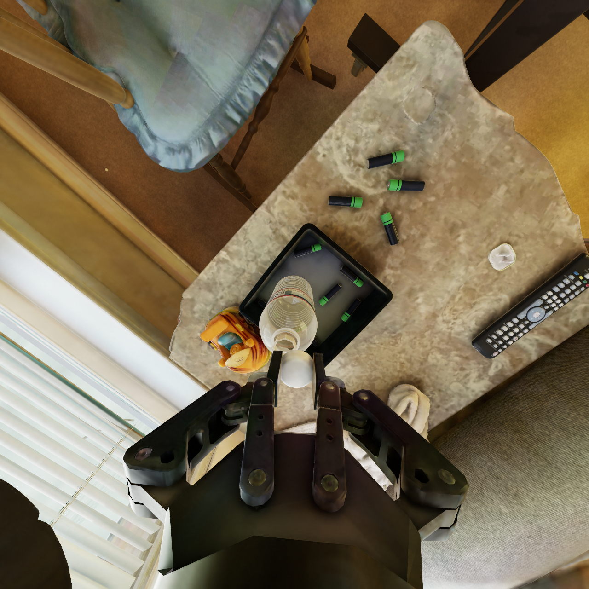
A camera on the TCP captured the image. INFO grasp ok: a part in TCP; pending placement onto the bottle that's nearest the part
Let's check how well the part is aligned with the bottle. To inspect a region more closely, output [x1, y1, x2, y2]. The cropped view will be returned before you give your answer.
[240, 320, 340, 420]
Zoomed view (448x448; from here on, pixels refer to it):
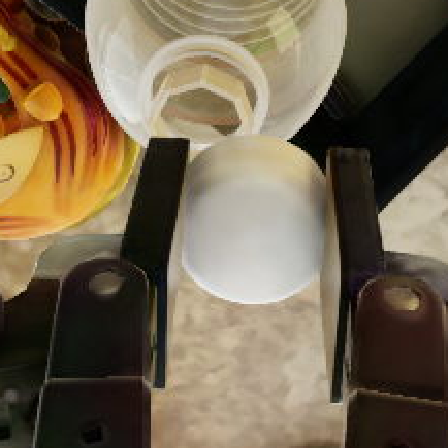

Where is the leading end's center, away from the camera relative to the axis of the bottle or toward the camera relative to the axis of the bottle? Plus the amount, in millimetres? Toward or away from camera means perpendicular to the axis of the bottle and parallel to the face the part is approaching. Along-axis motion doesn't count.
Toward, 4 mm

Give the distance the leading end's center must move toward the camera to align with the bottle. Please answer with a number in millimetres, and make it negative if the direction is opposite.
-4

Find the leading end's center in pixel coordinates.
[253, 203]

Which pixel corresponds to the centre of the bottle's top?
[198, 128]

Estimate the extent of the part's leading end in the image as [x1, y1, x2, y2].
[176, 133, 331, 271]

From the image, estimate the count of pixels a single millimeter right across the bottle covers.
4.9

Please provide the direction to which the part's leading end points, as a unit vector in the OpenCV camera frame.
[0.03, -0.25, 0.97]

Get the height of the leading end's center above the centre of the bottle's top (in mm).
31 mm

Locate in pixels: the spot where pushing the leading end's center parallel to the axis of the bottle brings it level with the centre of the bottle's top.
[257, 117]

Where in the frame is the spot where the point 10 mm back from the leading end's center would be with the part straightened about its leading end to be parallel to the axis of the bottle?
[251, 238]
